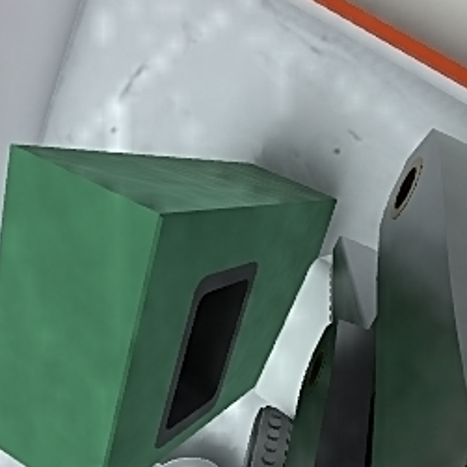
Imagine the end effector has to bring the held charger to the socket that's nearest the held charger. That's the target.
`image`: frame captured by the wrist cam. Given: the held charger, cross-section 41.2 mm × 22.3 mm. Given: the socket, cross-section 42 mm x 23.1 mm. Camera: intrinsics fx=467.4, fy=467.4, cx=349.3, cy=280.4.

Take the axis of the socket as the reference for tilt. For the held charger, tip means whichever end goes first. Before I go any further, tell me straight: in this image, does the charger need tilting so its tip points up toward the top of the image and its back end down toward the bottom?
No
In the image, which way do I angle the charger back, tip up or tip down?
Tip down
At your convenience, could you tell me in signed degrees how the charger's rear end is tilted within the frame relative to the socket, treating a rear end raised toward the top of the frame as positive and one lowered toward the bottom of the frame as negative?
-6°
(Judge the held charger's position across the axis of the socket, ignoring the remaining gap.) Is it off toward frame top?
Yes
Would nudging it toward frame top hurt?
Yes
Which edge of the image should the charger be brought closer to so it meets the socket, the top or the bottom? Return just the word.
bottom
